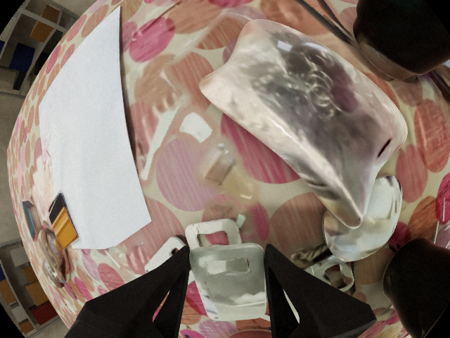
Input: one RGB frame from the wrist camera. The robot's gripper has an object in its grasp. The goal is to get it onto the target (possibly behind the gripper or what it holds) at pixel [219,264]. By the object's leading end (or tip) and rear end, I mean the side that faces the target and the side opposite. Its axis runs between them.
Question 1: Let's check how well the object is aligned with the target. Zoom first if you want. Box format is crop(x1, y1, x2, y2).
crop(140, 148, 330, 338)
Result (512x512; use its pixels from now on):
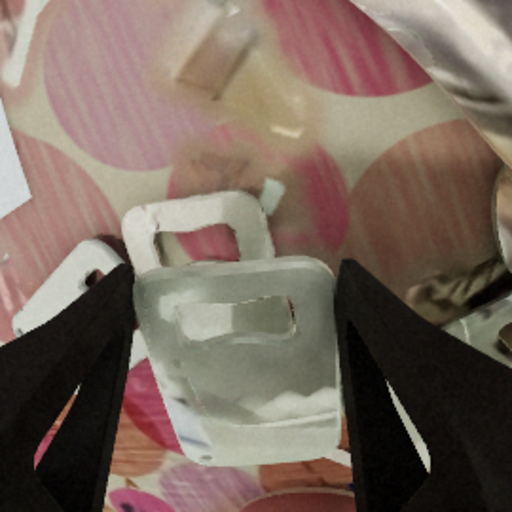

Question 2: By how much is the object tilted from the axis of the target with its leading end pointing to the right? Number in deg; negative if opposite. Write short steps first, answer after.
Leading end at x=248, y=378
10 mm back along its center line: x=248, y=405
If it were straight, that would be at x=240, y=401
The difference has a component of 8.6 px to the right
At about 3.85 px/mm, that's 8.6 / 3.85 = 2.2 mm
Its rear end leans asin(2.2 / 10) = 13° that way, so its leading end points to the left
Final answer: -13

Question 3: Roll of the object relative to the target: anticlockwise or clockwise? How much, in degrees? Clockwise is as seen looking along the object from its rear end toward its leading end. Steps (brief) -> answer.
Across its leading end, its midline runs from x=161, y=381 to x=338, y=368
Matched to the target, that would run from x=164, y=389 to x=337, y=360
So it's rolled about 8° clockwise
Final answer: Clockwise, 8 deg

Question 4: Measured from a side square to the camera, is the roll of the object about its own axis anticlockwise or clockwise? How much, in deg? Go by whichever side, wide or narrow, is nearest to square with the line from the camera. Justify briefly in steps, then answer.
Across its leading end, its midline runs from x=161, y=381 to x=338, y=368
Square to the camera, that would run from x=159, y=374 to x=337, y=375
So it's rolled about 7° anticlockwise
Final answer: Anticlockwise, 7 deg

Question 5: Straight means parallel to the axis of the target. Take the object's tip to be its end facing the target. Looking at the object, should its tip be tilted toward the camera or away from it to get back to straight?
away

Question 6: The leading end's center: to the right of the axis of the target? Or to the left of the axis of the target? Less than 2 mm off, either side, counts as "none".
Right

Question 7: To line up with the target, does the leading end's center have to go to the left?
Yes
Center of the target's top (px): x=215, y=315
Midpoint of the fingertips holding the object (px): x=235, y=282
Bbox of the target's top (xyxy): [121, 194, 307, 407]
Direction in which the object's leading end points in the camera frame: [0.04, -0.18, 0.98]
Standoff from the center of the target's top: 29.4 mm
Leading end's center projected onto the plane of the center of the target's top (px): x=266, y=323
